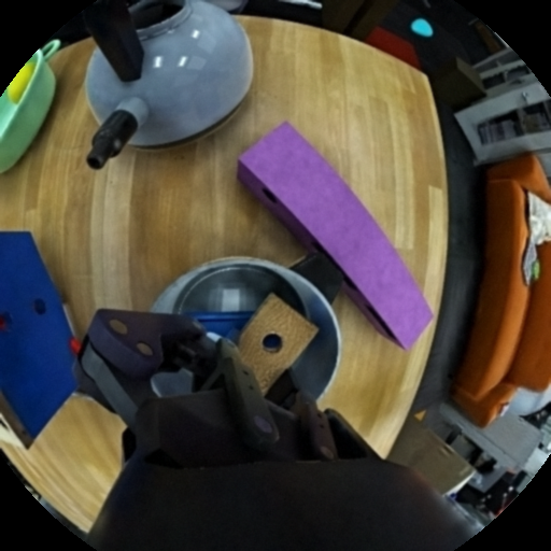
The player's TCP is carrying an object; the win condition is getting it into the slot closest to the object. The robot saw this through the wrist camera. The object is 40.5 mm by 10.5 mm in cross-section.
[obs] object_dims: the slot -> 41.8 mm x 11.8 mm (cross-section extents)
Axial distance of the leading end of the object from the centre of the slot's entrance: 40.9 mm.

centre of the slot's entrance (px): (335, 267)
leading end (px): (295, 310)
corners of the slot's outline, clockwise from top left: (313, 245), (320, 246), (356, 288), (348, 285)
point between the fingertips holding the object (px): (254, 358)
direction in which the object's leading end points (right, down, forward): [0.61, -0.79, 0.06]
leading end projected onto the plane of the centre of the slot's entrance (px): (337, 266)
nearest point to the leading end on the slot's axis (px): (295, 309)
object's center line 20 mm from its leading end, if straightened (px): (275, 331)
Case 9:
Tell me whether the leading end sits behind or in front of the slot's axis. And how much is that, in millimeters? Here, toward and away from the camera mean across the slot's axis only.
Hard to tell from this view: somewhere between 11 mm in front and 3 mm behind. I'd look again from closer, or from another side.
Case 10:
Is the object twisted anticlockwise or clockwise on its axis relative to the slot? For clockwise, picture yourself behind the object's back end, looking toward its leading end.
anticlockwise
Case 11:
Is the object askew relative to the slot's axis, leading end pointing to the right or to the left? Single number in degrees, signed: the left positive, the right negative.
7
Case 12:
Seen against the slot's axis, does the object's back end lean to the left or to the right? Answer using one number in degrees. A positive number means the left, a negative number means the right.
-7
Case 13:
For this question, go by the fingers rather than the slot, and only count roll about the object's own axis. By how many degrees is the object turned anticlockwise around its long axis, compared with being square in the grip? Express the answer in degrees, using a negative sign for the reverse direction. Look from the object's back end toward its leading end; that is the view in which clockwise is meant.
1
